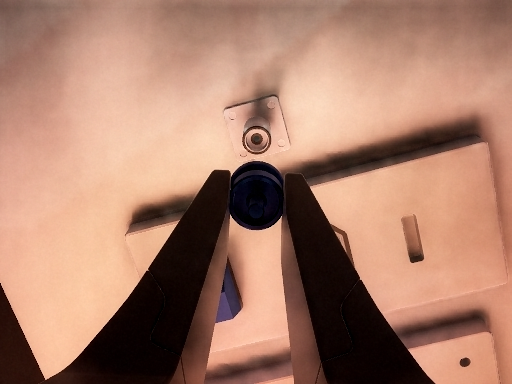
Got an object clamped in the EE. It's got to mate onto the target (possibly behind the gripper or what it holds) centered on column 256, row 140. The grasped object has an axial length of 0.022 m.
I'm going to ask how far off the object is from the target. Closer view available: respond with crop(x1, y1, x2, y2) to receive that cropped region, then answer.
crop(190, 120, 340, 270)
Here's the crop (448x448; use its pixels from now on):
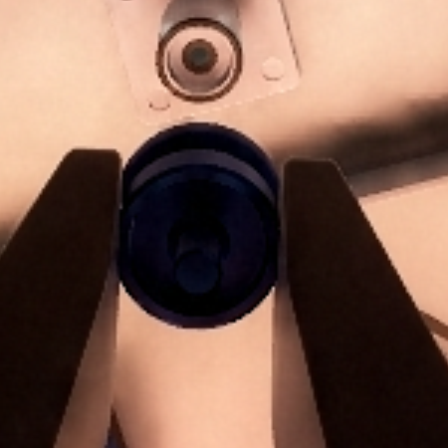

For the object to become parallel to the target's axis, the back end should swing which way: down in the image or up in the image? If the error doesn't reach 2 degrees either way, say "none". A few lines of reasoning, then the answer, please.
Leading end at (199, 203)
20 mm back along its center line: (197, 267)
If it were straight, that would be at (197, 286)
The difference has a component of 19.0 px up in the image
At about 12.73 px/mm, that's 19.0 / 12.73 = 1.5 mm
Its back end leans asin(1.5 / 20) = 4° that way, so its leading end points down in the image
So: down

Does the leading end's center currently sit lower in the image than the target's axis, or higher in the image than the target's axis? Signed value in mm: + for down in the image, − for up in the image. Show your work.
Leading end at (199, 203), target at (199, 61)
Gap along the axis ≈ 20.0 mm
Pushed straight on, it lands at (201, 140)
Its miss has a component of 79.0 px down in the image
Scale that way ≈ 10.1 px/mm
Offset = 79.0 / 10.1 = 7.8 mm
So: 7.8
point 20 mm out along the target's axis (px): (197, 115)
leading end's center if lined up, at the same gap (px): (197, 115)
